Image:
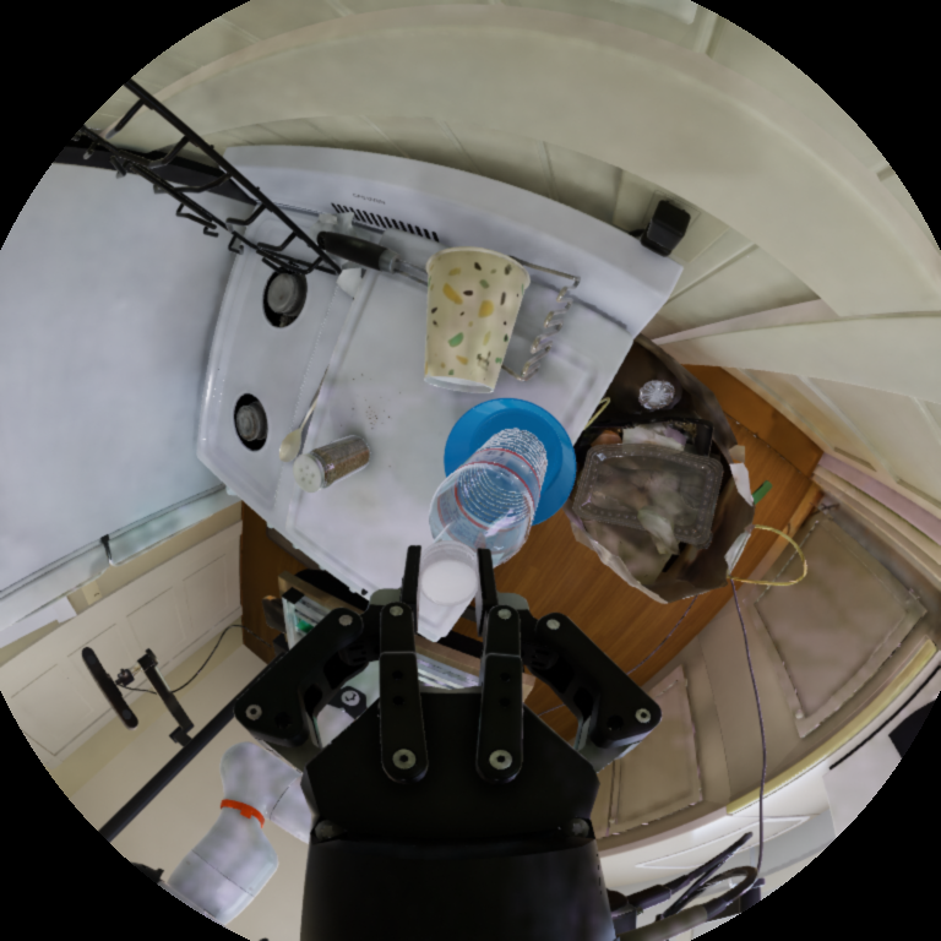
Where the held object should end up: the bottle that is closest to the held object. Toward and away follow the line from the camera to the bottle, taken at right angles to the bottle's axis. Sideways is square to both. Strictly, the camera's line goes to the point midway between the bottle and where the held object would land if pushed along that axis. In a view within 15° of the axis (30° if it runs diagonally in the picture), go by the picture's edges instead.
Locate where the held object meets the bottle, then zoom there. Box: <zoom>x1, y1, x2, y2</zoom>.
<zoom>390, 510, 520, 640</zoom>
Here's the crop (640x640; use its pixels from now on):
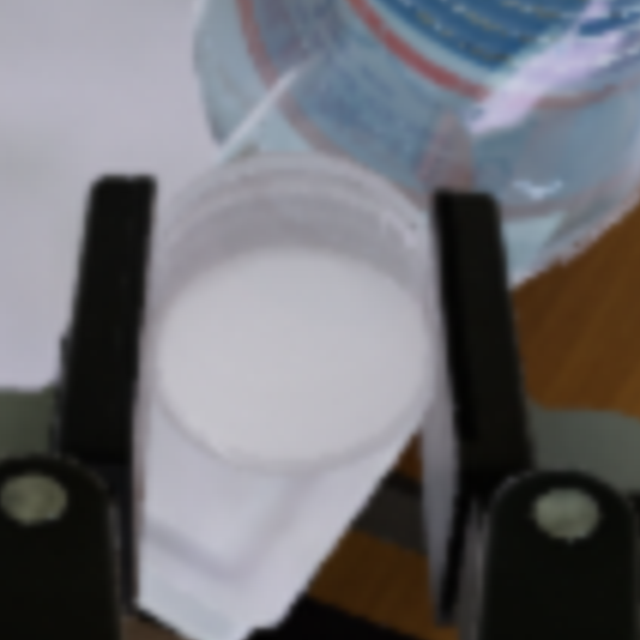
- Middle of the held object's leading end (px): (290, 277)
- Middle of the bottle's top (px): (320, 225)
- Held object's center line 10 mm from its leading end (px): (292, 337)
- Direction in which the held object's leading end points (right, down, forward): [-0.07, -0.32, 0.95]
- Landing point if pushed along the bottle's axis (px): (321, 231)
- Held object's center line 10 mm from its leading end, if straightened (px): (253, 332)

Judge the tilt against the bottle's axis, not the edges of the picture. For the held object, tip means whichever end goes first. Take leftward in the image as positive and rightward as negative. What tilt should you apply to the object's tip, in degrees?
-18°

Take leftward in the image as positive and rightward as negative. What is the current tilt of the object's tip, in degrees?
18°

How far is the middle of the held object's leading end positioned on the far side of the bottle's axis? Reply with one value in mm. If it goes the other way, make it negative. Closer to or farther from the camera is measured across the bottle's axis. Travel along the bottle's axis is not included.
0.6

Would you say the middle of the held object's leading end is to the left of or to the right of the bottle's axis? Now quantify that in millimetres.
0.4 mm right
